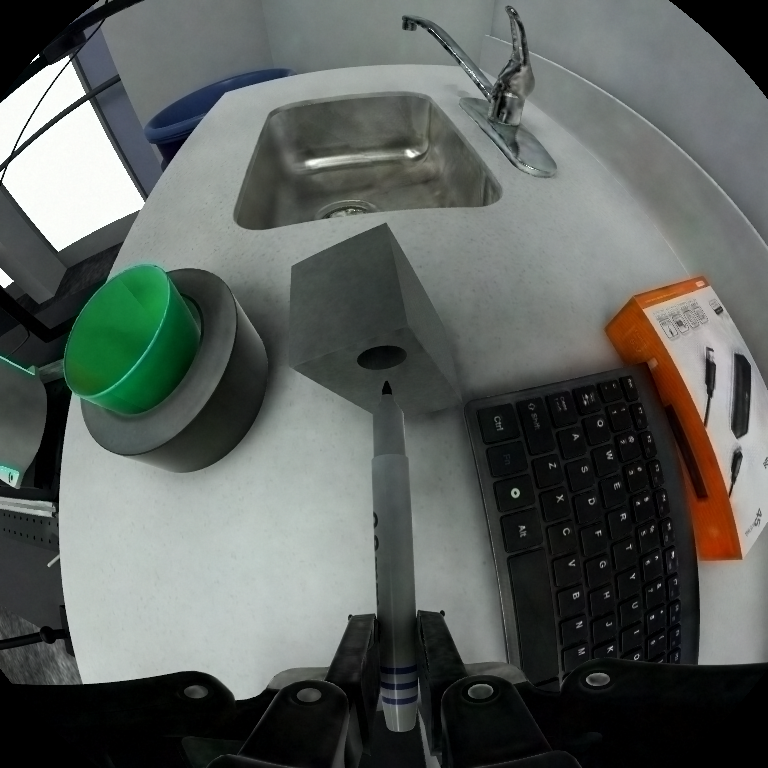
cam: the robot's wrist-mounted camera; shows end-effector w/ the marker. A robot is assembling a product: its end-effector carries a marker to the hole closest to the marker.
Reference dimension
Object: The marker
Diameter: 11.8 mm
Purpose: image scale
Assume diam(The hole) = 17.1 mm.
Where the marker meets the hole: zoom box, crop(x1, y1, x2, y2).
crop(280, 300, 510, 530)
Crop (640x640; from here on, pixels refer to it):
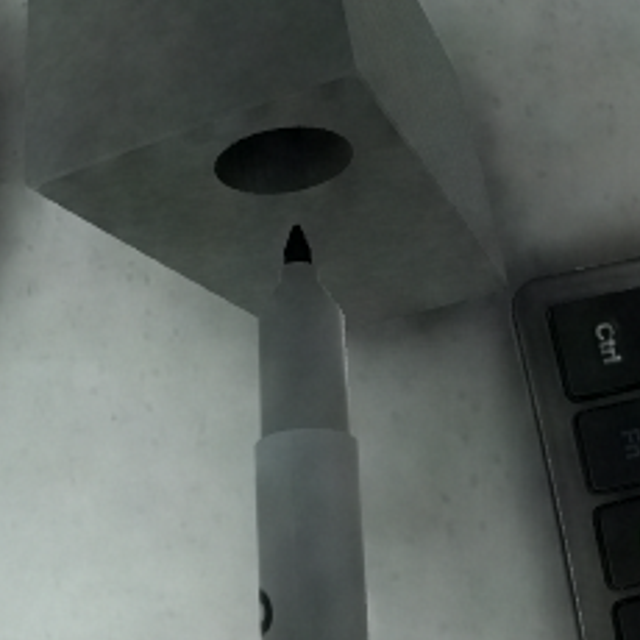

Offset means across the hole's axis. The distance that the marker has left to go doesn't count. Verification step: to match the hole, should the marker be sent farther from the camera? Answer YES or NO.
NO

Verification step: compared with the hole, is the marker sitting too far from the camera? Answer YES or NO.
YES

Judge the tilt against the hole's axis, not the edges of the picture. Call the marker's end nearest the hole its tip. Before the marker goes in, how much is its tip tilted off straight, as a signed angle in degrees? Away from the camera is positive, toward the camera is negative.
+9.5°

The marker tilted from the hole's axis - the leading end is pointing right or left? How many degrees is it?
Right, 4.8°

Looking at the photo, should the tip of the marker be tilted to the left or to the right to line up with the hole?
To the left.

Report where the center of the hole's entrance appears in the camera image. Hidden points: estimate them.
(284, 162)

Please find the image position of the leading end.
(296, 224)

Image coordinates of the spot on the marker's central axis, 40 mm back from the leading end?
(309, 531)

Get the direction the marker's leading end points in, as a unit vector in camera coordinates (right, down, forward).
[-0.03, -0.84, 0.54]

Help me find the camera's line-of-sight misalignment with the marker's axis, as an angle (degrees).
57.0°

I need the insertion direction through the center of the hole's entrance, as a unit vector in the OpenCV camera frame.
[-0.13, -0.91, 0.39]

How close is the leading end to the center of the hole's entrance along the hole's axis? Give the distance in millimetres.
4.4 mm

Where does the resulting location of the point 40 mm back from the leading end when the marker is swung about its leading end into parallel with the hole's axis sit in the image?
(341, 537)

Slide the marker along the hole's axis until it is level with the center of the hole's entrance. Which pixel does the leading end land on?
(291, 193)
